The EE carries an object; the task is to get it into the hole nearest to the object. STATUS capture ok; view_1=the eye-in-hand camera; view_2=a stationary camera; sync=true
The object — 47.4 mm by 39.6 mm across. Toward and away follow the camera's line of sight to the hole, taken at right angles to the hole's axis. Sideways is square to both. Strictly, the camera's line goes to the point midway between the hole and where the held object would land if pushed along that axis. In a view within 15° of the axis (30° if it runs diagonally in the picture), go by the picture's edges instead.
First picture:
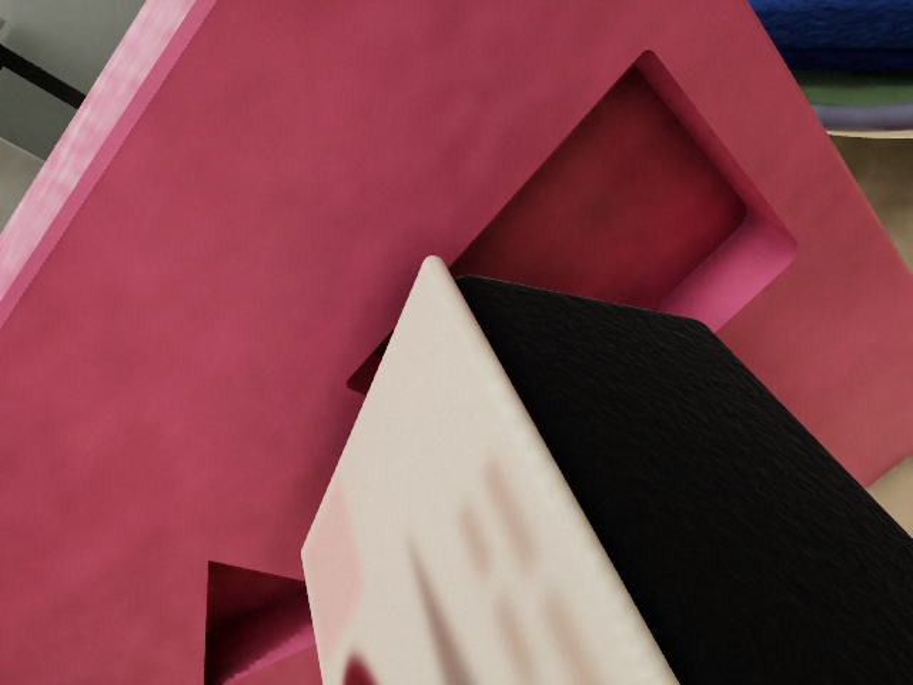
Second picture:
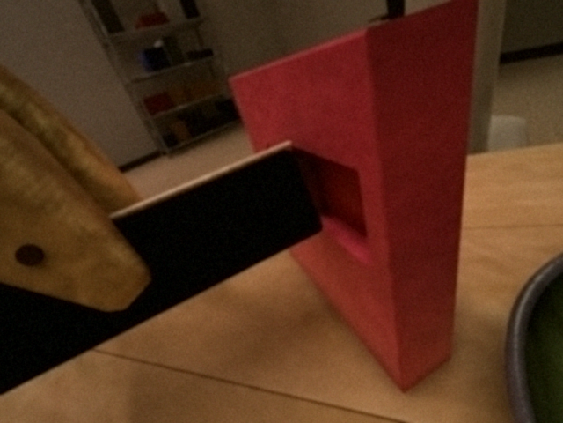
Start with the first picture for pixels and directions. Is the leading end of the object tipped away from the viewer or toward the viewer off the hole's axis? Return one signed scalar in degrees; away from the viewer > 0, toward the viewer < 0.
-1
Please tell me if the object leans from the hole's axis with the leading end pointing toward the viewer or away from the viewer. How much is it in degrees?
toward, 1°
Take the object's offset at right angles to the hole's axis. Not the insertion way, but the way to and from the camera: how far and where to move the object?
1.7 mm closer to the camera
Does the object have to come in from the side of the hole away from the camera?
Yes
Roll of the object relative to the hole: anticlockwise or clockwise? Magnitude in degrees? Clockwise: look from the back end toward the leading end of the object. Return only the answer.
anticlockwise, 21°
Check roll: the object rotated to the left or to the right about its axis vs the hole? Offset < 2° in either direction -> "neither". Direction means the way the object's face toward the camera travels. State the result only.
left
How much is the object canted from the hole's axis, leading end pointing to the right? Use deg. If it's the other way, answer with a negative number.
1
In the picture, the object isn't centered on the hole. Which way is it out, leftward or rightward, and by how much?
Leftward, 19.1 mm
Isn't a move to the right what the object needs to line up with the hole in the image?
Yes
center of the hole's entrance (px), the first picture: [589, 312]
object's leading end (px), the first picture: [493, 432]
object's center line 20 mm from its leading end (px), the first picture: [557, 563]
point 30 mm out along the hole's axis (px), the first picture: [724, 481]
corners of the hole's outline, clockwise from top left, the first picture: [648, 45], [806, 249], [553, 480], [342, 385]
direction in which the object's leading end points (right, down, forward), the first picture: [-0.31, -0.61, 0.73]
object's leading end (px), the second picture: [293, 187]
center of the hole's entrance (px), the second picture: [327, 201]
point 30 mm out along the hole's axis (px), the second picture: [267, 231]
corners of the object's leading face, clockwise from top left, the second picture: [267, 157], [291, 139], [327, 229], [294, 219]
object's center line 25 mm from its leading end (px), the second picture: [246, 208]
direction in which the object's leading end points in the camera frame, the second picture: [0.89, -0.42, 0.20]
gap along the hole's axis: 7.4 mm
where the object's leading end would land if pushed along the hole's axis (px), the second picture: [305, 181]
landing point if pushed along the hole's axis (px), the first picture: [474, 395]
